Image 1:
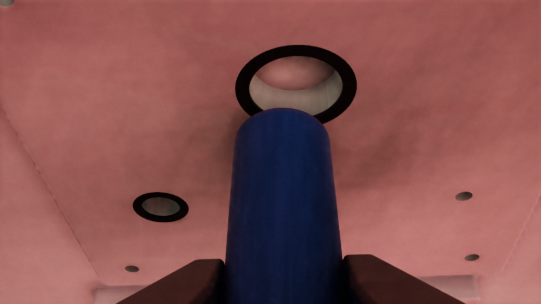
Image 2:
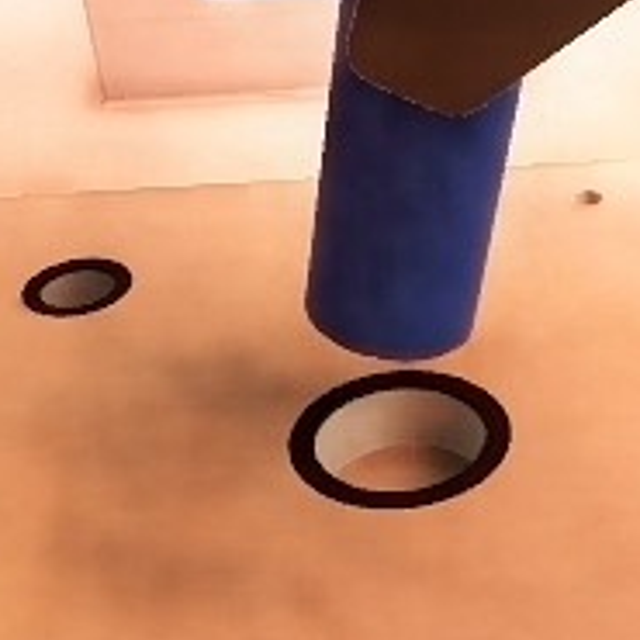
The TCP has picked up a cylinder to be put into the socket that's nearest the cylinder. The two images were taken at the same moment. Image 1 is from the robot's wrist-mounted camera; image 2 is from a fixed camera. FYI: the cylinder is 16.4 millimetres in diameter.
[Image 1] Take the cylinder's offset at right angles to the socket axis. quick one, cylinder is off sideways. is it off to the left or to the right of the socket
to the left
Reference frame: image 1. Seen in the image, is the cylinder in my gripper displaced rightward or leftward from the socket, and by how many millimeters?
Leftward, 3 mm
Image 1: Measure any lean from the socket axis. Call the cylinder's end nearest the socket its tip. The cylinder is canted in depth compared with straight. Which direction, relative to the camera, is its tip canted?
Away from the camera
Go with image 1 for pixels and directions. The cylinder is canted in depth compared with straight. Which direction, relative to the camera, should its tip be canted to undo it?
Toward the camera
